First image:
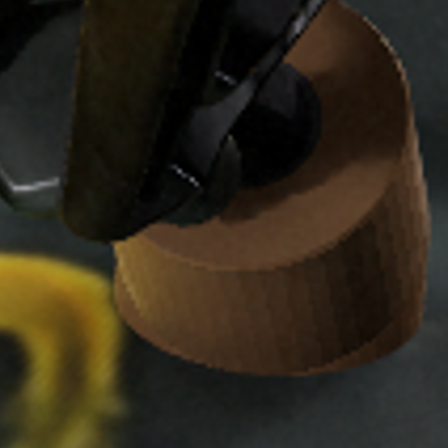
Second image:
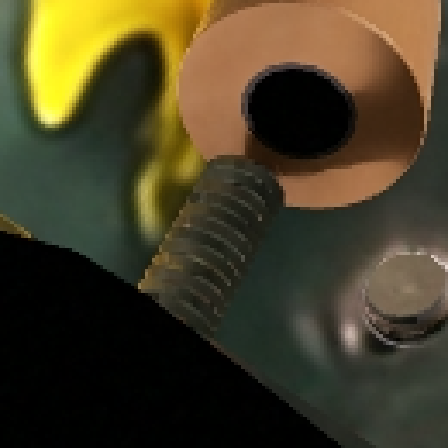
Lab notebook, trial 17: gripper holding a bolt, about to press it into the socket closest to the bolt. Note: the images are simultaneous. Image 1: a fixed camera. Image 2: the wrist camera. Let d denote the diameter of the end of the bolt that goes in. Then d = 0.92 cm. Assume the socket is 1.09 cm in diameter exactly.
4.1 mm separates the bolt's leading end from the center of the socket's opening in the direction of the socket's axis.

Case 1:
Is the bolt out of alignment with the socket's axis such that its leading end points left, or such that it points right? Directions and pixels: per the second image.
Right

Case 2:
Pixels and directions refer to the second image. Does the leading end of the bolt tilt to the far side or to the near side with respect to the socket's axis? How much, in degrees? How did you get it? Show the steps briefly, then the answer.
If it were straight, the bolt would be seen about 42° from end-on
It's seen about 61° from end-on
Its tail end leans 61 - 42 = 19° to the far side, so its leading end points to the near side
So: Near side, 19°

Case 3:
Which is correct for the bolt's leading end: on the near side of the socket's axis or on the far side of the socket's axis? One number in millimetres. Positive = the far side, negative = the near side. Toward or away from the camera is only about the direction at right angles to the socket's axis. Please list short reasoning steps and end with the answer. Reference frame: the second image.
The second image: leading end at (248, 177), socket at (298, 112)
The first image: leading end at (190, 172), socket at (247, 121)
Let g be the gap along the axis, d the offset away from the second image's camera, and s the offset to the right in the second image
s ≈ -2.8 mm
In the second image it looks 8.3 mm out along the axis: 0.61 g + 0.79 d + 0.02 s = 8.3
In the first image it looks -3.1 mm out along the axis: 0.46 g - 0.81 d - 0.35 s = -3.1
Solving: g = 4.1 mm, d = 7.4 mm
So: 7.4

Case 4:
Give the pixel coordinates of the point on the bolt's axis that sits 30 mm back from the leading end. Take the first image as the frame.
(74, 111)

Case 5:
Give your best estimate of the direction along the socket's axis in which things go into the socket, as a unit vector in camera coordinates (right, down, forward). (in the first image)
[0.18, 0.41, 0.90]

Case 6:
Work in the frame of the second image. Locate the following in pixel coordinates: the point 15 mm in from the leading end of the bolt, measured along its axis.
(186, 292)

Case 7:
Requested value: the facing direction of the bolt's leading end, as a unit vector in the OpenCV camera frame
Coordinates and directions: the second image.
[0.47, -0.70, 0.53]

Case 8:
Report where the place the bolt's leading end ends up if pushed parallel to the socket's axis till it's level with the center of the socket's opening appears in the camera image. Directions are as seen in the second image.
(256, 154)

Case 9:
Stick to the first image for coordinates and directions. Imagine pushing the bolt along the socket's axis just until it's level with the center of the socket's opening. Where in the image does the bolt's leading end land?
(195, 194)

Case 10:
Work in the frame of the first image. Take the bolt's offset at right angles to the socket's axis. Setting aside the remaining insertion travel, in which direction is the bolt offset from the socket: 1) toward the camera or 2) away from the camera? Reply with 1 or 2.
1

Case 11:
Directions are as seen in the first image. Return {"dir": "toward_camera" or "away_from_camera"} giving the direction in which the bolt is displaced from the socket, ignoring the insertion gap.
{"dir": "toward_camera"}

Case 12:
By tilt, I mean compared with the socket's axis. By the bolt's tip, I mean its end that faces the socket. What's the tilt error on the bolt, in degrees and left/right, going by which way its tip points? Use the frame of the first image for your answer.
14° right

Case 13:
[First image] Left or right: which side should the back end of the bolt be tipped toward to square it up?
Right
